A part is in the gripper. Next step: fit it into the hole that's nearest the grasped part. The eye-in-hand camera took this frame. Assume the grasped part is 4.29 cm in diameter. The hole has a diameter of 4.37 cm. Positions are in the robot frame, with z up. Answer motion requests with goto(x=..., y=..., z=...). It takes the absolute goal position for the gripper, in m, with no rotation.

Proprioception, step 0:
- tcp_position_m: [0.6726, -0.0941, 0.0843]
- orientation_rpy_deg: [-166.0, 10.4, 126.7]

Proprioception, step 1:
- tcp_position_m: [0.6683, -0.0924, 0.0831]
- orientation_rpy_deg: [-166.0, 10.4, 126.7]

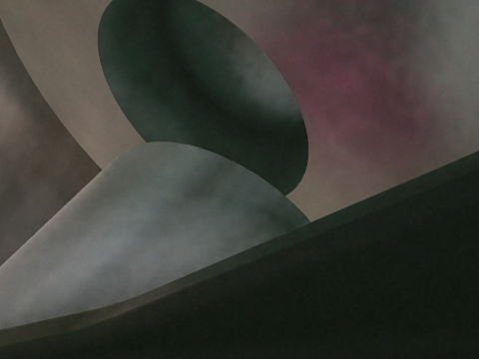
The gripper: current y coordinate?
-0.0924
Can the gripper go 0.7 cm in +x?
goto(x=0.6753, y=-0.0924, z=0.0831)
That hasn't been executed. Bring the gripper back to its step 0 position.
goto(x=0.6726, y=-0.0941, z=0.0843)
